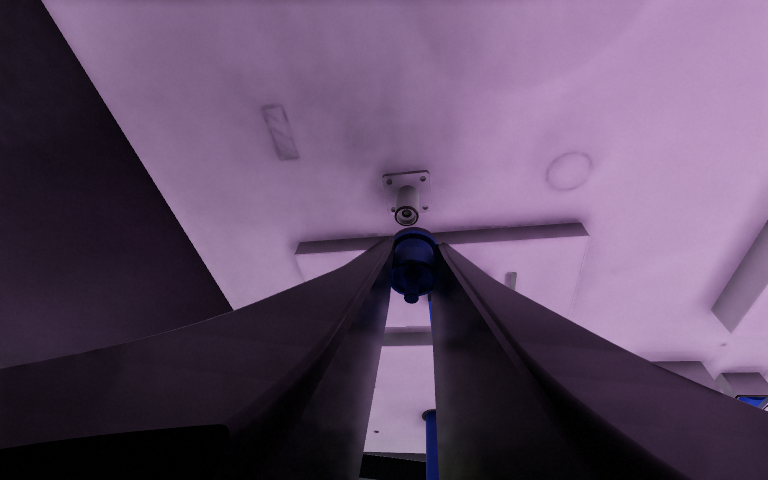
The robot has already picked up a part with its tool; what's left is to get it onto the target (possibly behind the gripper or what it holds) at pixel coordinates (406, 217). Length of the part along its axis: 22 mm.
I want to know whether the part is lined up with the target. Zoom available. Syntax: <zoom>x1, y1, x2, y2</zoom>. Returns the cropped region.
<zoom>350, 190, 500, 340</zoom>
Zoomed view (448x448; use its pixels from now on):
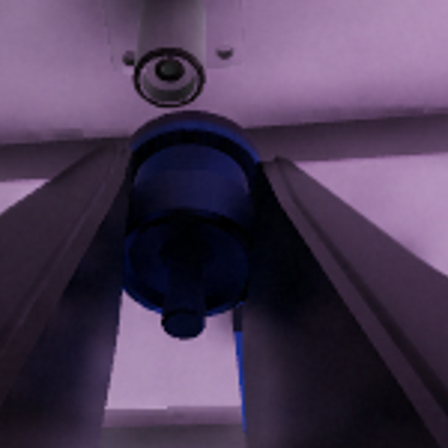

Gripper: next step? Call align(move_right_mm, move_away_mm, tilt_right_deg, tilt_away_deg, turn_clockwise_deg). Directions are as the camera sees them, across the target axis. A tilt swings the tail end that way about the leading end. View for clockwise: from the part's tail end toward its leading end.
align(-2.8, 1.7, 1, 2, 0)
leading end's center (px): [191, 166]
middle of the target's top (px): [168, 80]
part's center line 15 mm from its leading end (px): [186, 268]
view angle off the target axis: 34°
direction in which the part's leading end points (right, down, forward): [0.10, -0.59, 0.80]
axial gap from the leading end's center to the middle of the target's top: 17.7 mm
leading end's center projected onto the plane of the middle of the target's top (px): [193, 69]
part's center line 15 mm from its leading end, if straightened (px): [189, 271]
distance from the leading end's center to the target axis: 3.3 mm
